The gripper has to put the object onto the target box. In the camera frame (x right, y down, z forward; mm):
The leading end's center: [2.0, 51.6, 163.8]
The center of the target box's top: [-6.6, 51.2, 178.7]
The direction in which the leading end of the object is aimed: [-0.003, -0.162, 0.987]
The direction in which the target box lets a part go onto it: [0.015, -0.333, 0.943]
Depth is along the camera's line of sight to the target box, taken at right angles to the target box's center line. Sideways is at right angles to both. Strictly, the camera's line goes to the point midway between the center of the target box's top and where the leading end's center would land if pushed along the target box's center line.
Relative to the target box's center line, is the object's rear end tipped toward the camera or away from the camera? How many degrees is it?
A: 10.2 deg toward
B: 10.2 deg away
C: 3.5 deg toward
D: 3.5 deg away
A
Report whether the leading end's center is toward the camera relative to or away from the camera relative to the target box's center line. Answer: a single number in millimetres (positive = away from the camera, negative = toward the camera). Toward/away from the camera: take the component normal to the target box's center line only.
-5
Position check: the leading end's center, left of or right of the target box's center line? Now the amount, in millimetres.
9 mm right
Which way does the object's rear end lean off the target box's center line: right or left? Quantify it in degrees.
0.6 deg right
